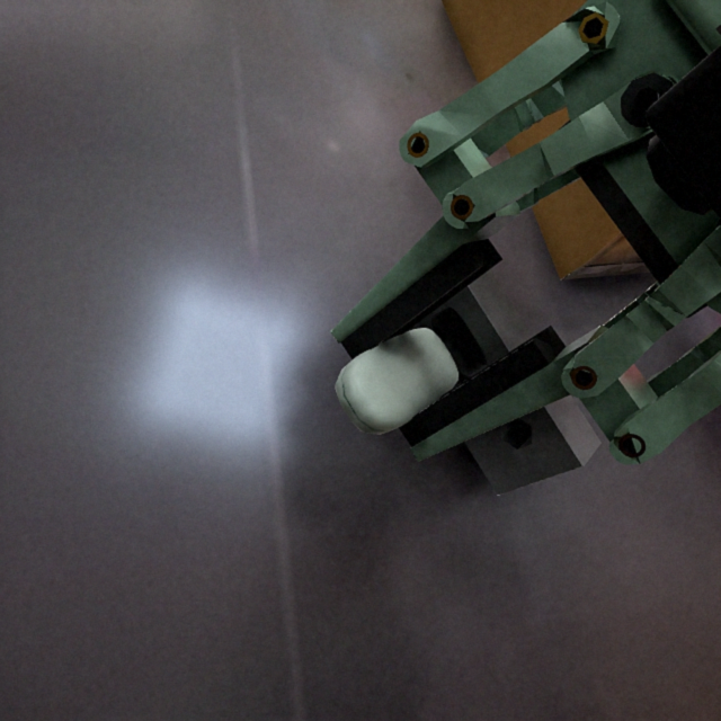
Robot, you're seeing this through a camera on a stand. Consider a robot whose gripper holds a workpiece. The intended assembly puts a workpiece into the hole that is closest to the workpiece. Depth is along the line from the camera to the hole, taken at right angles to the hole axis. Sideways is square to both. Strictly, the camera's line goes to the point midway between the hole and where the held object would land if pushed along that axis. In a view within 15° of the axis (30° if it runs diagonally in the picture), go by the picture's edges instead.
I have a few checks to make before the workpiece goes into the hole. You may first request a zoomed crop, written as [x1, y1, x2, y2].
[280, 290, 520, 530]
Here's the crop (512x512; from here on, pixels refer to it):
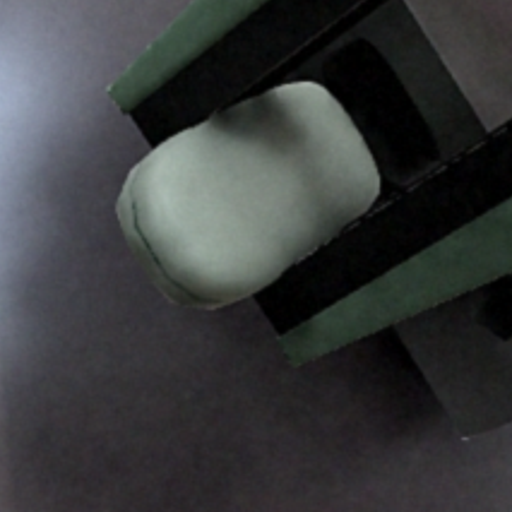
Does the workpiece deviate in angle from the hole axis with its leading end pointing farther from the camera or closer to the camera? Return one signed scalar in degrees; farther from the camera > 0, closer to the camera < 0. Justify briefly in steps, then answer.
If it were straight, the workpiece would be seen about 37° from end-on
It's seen about 31° from end-on
Its back end leans 37 - 31 = 6° closer to the camera, so its leading end points farther from the camera
So: 6
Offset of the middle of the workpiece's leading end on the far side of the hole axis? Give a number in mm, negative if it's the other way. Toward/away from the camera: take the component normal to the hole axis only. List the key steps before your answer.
Leading end at [349, 134], hole at [379, 112]
Gap along the axis ≈ 3.4 mm
Pushed straight in, it lands at [359, 128]
Its miss has a component of 25.5 px farther from the camera
Scale that way ≈ 4.93 px/mm
Offset = 25.5 / 4.93 = 5.2 mm
So: 5.2
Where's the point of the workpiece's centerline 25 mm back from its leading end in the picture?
[275, 178]
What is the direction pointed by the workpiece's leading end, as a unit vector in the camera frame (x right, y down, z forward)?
[0.55, -0.27, 0.79]
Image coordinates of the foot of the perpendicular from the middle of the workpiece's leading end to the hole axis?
[369, 118]
